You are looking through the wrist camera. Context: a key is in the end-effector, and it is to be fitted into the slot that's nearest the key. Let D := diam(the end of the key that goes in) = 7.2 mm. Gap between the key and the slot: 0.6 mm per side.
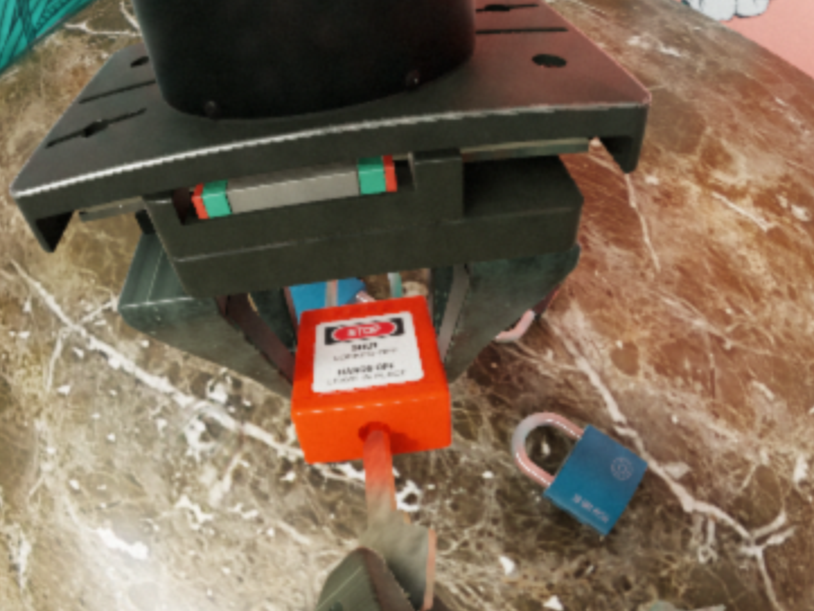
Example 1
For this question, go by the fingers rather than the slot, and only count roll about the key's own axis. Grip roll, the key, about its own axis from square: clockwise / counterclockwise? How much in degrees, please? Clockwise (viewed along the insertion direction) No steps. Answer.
8 deg clockwise
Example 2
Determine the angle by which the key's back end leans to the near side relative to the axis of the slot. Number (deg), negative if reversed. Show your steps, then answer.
If it were straight, the key would be seen about 46° from end-on
It's seen about 40° from end-on
Its back end leans 46 - 40 = 6° to the near side, so its leading end points to the far side
Final answer: 6
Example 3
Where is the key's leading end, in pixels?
[374, 434]
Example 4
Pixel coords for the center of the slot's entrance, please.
[374, 432]
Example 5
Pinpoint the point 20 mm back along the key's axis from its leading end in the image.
[380, 491]
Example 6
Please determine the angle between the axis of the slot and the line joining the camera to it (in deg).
46
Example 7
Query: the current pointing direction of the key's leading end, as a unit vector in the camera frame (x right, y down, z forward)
[-0.06, -0.45, 0.89]
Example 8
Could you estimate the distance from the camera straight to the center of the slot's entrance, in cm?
13.6 cm
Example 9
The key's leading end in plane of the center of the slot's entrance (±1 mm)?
yes
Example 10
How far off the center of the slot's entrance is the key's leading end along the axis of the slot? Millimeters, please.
0.7 mm
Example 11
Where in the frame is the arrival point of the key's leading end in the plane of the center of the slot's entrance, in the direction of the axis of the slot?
[374, 432]
